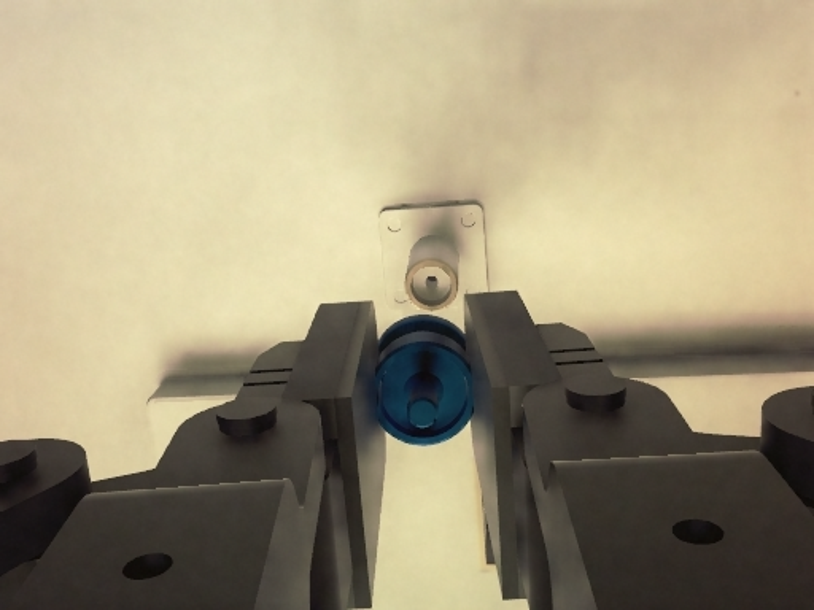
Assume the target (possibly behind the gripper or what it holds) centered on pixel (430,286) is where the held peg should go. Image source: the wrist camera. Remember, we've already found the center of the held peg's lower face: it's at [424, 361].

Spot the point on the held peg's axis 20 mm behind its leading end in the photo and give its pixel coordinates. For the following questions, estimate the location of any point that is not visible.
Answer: [424, 407]

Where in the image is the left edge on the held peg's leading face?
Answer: [373, 353]

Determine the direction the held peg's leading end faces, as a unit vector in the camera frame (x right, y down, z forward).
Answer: [0.02, -0.21, 0.98]

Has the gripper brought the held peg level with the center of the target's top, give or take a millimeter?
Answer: no

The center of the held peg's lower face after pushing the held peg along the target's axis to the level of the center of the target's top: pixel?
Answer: [429, 330]

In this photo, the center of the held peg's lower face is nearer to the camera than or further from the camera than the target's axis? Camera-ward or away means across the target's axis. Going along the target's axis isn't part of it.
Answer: further

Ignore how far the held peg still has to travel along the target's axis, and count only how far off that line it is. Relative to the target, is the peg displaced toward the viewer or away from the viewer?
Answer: Away from the viewer

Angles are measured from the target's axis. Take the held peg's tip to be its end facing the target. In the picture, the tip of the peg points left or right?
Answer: left

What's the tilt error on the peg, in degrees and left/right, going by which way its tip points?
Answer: 2° left

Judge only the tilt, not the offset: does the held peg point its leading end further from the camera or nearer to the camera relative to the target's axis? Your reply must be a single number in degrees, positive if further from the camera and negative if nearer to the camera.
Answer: 7
